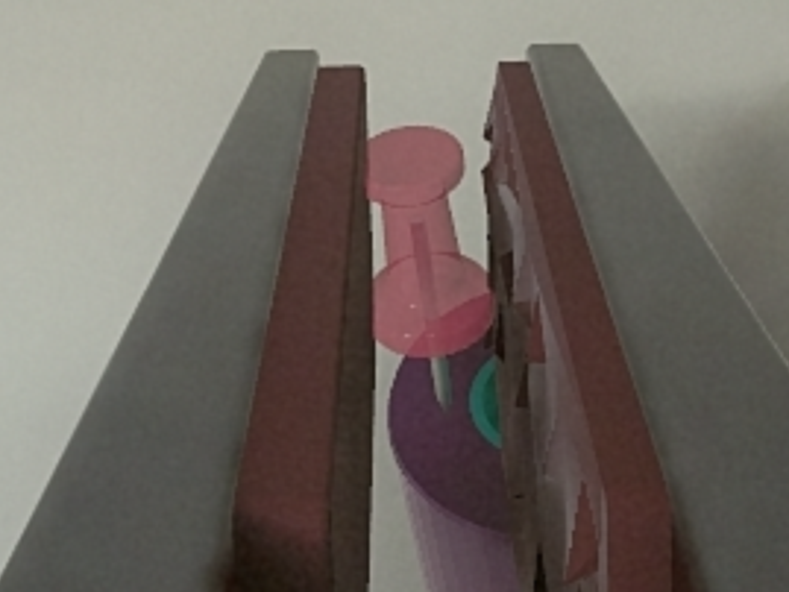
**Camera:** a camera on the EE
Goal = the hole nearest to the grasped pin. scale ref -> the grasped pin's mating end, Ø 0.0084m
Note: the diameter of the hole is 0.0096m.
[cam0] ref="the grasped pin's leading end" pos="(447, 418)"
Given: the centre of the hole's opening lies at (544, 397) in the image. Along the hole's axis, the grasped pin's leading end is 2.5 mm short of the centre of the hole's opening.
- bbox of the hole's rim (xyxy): [481, 348, 607, 449]
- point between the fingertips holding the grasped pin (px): (425, 208)
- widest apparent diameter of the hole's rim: 126 px
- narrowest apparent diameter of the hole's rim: 100 px
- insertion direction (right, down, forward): [0.13, 0.76, 0.64]
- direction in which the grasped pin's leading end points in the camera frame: [0.12, 0.82, 0.57]
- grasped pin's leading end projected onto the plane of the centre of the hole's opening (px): (451, 439)
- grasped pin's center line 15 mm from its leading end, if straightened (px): (422, 276)

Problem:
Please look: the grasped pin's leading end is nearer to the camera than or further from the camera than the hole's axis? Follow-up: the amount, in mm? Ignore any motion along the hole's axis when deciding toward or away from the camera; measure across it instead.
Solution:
2.9 mm nearer

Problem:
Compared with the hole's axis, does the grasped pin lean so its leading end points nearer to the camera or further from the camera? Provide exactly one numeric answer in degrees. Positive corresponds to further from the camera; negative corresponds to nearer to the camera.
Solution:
-5.5
